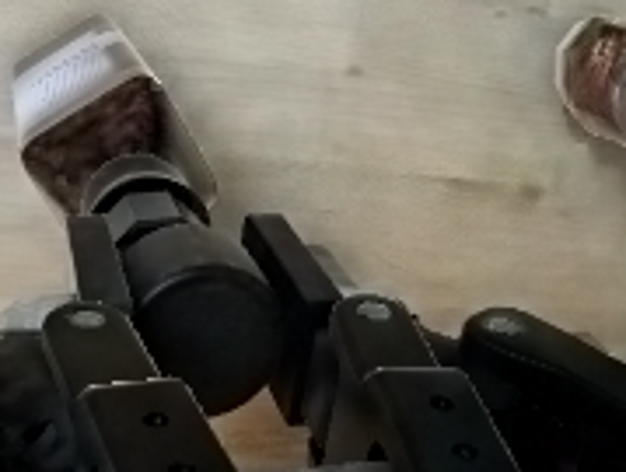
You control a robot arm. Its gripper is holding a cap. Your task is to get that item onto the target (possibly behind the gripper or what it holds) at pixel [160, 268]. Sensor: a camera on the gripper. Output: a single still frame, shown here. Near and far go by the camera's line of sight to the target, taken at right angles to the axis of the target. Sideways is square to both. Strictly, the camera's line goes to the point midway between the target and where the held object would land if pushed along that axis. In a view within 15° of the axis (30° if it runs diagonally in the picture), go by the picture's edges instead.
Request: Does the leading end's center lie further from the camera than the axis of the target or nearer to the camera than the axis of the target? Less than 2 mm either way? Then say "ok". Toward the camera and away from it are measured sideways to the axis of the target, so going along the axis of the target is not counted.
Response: Nearer
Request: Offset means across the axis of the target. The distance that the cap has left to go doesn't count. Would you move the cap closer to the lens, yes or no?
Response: No
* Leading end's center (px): (182, 296)
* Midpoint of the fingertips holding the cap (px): (169, 264)
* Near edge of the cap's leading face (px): (155, 230)
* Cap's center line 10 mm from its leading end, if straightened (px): (194, 324)
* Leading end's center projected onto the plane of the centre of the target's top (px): (162, 249)
